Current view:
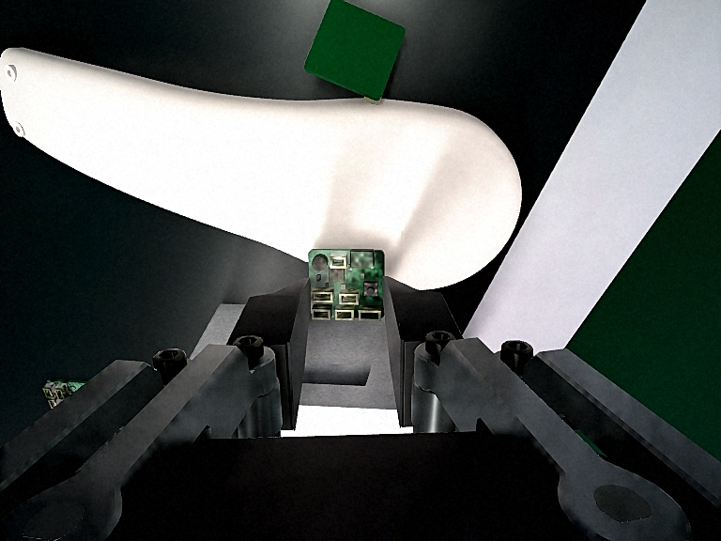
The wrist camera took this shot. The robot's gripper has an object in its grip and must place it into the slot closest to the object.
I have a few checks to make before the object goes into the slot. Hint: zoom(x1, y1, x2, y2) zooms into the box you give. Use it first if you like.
zoom(260, 210, 470, 420)
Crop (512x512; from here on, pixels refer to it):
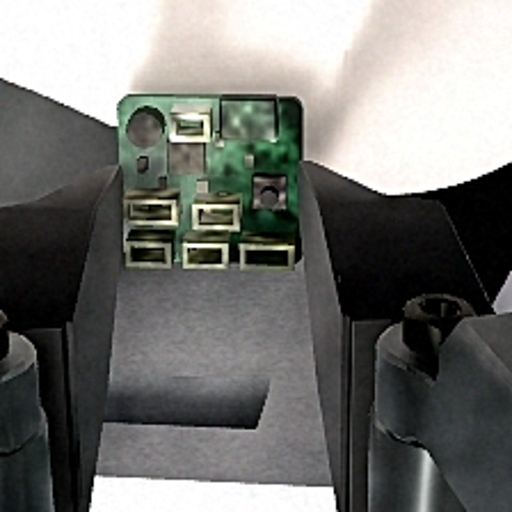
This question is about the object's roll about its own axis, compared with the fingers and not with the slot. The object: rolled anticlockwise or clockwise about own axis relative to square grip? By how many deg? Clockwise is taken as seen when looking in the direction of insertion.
7° clockwise
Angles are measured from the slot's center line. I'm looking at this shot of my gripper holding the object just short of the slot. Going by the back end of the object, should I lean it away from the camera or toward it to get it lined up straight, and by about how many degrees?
Toward the camera, 13°
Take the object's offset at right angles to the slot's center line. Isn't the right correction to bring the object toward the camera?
Yes
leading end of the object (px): (212, 266)
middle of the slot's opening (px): (167, 399)
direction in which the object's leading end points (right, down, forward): [0.01, 0.94, 0.33]
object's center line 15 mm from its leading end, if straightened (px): (207, 172)
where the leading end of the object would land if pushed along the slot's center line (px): (218, 386)
